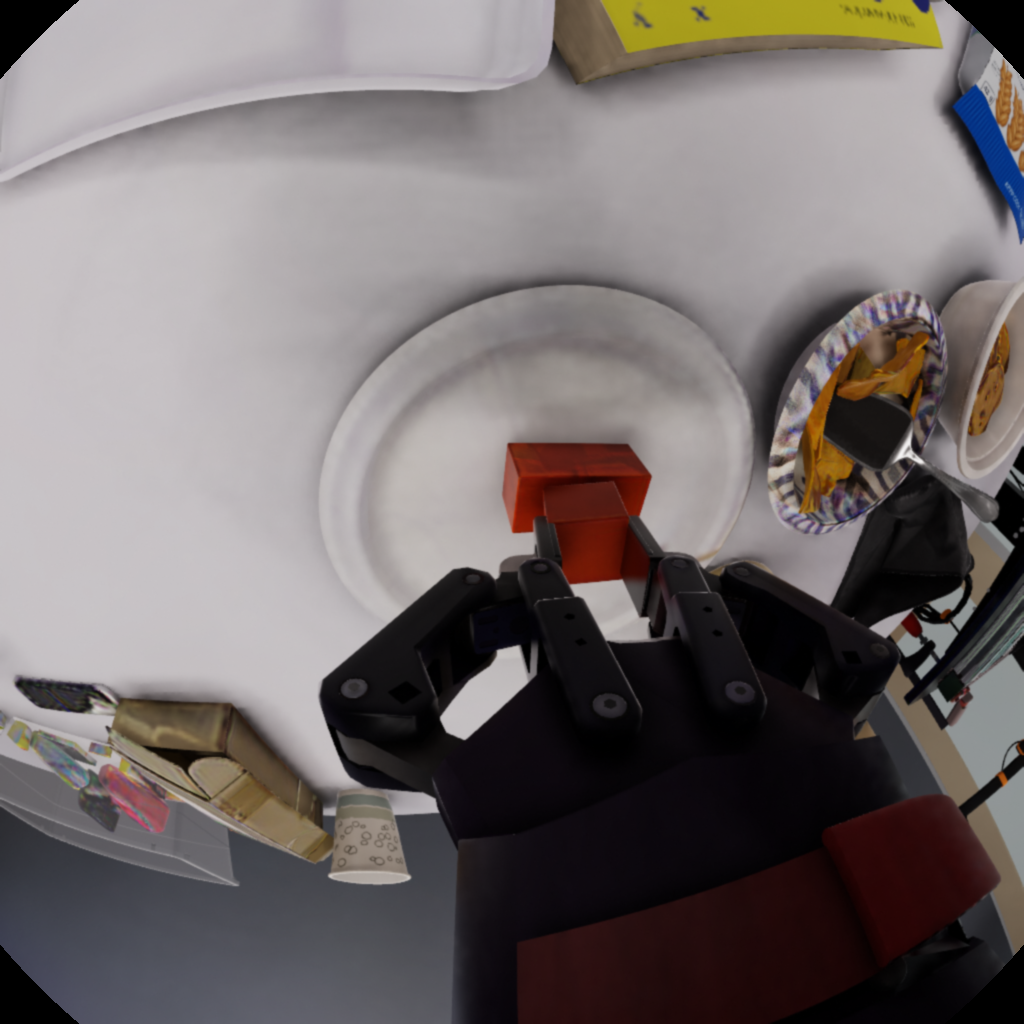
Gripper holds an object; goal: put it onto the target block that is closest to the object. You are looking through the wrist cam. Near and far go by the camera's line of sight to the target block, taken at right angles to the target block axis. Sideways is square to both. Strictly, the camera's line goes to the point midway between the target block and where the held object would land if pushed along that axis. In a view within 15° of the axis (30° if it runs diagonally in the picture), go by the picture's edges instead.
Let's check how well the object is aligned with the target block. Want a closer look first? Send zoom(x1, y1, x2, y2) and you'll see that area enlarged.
zoom(390, 370, 700, 680)
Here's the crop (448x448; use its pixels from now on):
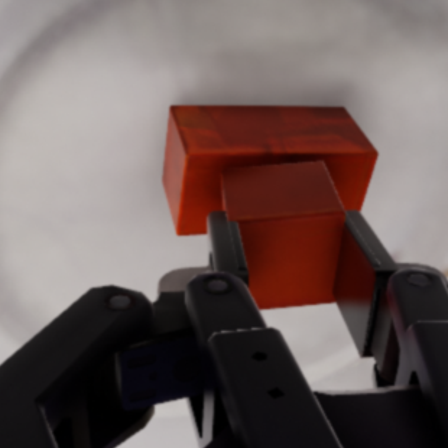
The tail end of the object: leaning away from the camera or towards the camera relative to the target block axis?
Towards
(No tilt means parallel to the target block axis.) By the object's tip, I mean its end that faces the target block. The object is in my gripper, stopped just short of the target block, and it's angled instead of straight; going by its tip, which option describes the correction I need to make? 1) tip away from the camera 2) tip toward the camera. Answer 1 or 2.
2
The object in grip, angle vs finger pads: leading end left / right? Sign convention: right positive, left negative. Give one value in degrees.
0.2
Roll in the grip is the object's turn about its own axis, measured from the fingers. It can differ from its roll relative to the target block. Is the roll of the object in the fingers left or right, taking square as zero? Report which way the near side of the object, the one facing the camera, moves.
Left
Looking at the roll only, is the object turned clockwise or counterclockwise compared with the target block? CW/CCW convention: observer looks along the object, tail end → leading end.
Counterclockwise
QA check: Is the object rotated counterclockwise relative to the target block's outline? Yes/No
Yes
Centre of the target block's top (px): [279, 194]
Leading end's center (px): [273, 208]
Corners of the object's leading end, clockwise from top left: [220, 168], [323, 159], [321, 244], [226, 253]
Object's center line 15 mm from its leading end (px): [280, 237]
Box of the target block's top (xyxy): [175, 152, 380, 237]
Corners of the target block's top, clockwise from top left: [186, 154], [380, 152], [356, 228], [175, 237]
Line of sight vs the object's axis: 32.2°
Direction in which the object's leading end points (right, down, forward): [-0.01, -0.51, 0.86]
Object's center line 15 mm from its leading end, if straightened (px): [289, 242]
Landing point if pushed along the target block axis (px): [268, 197]
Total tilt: 12.3°
